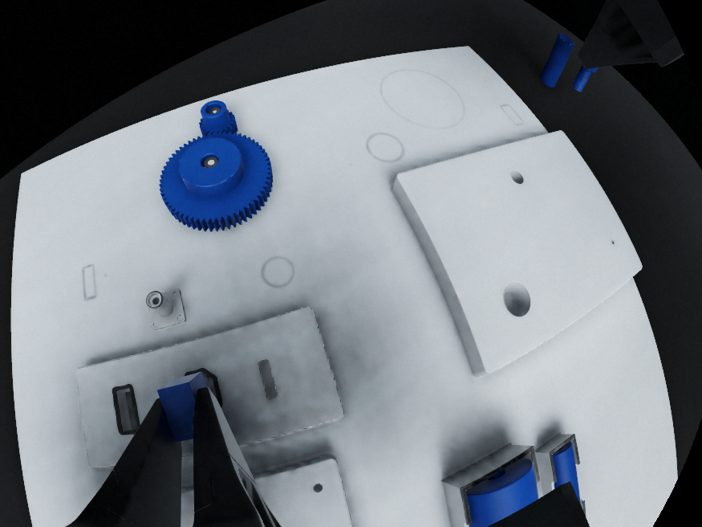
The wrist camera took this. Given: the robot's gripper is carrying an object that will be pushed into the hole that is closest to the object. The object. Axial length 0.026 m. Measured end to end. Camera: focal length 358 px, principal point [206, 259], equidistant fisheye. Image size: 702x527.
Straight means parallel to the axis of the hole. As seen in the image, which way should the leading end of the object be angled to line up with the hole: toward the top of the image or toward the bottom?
bottom

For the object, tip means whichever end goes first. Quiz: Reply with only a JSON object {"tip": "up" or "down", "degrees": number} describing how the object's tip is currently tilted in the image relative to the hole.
{"tip": "up", "degrees": 19.5}

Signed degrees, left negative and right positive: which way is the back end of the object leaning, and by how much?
-2.2°
